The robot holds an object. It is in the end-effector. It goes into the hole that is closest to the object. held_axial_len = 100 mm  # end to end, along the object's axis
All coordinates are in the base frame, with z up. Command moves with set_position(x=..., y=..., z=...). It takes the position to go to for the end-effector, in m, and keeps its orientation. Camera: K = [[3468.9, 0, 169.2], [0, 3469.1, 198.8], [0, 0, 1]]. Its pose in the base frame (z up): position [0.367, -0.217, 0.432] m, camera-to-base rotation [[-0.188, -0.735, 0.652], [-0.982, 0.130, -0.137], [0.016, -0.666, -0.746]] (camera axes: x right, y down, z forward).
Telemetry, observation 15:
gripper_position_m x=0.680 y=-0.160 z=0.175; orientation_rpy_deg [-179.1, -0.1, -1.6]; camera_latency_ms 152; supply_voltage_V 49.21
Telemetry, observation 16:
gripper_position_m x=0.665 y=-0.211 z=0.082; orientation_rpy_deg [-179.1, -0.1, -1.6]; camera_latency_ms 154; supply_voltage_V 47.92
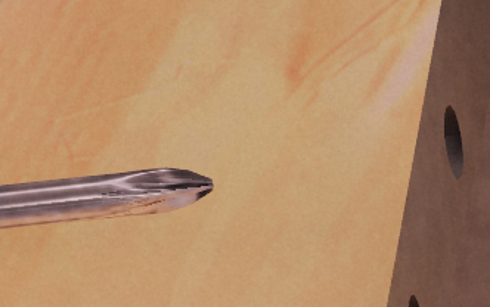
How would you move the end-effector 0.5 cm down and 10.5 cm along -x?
set_position(x=0.560, y=-0.211, z=0.077)

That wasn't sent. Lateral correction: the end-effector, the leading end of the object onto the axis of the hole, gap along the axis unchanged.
set_position(x=0.665, y=-0.211, z=0.085)

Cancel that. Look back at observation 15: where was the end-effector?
x=0.680 y=-0.160 z=0.175

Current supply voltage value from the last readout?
47.92 V
